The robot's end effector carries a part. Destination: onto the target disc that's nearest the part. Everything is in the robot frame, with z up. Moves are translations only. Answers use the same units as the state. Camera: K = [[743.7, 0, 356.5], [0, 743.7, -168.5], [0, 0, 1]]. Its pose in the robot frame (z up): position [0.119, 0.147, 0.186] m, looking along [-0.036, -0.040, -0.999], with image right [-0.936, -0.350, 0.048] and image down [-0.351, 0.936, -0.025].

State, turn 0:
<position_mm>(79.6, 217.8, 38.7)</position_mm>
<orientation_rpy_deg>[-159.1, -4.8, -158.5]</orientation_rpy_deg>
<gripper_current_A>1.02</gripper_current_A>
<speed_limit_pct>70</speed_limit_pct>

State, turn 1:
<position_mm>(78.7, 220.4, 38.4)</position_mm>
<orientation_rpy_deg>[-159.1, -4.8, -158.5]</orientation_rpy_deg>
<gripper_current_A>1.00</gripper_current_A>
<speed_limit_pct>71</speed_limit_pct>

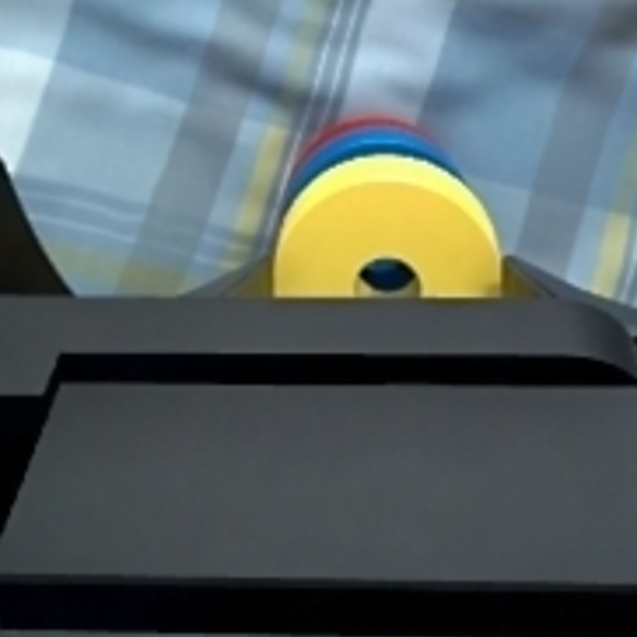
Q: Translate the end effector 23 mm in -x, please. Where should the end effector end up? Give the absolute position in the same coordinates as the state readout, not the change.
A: (55.7, 220.4, 38.4)

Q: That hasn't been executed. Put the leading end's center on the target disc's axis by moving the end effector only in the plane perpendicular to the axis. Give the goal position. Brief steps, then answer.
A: Now at (78.7, 220.4, 38.4)
Move by (-1.6, 4.1, 0.0)
x: 78.7 - 1.6 = 77.1
y: 220.4 + 4.1 = 224.5
z: 38.4 + 0.0 = 38.4
Final answer: (77.1, 224.5, 38.4)
